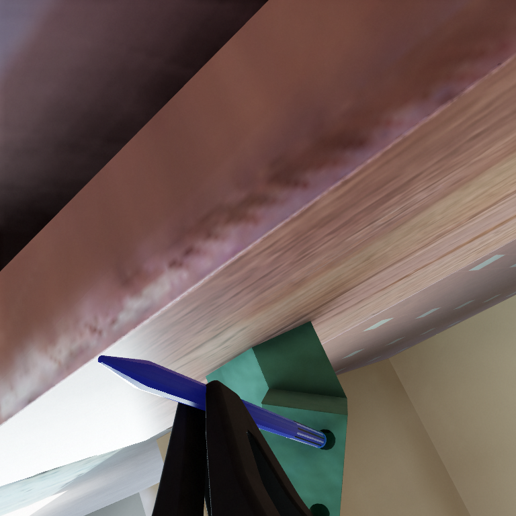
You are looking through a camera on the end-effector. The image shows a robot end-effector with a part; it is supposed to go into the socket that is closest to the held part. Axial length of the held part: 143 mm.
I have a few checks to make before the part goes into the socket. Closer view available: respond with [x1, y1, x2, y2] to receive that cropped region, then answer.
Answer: [270, 410, 370, 510]
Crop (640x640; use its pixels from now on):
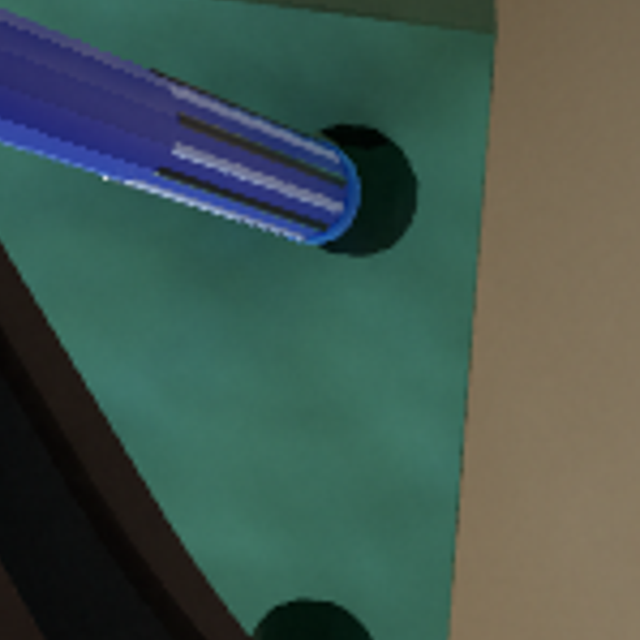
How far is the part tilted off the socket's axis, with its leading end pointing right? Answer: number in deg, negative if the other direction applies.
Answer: 18.1
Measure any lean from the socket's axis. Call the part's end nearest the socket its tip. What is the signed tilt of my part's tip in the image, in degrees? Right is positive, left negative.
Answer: 18.1°
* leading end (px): (319, 194)
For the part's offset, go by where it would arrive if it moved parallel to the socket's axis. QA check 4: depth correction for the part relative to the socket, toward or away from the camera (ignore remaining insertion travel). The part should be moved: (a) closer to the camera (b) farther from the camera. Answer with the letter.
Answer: b
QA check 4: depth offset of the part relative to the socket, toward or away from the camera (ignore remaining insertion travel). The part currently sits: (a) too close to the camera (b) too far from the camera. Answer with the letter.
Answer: a
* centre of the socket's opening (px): (351, 190)
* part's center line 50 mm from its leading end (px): (43, 91)
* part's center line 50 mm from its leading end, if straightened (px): (279, 551)
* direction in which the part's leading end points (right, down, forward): [0.42, 0.42, 0.80]
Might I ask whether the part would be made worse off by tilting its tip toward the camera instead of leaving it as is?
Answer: No
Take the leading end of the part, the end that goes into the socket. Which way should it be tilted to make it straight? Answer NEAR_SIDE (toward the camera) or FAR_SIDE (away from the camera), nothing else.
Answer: NEAR_SIDE
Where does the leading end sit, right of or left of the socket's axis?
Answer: left
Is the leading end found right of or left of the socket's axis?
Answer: left
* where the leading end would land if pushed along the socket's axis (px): (321, 175)
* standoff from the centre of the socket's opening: 3.4 mm
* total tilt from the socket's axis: 30.3°
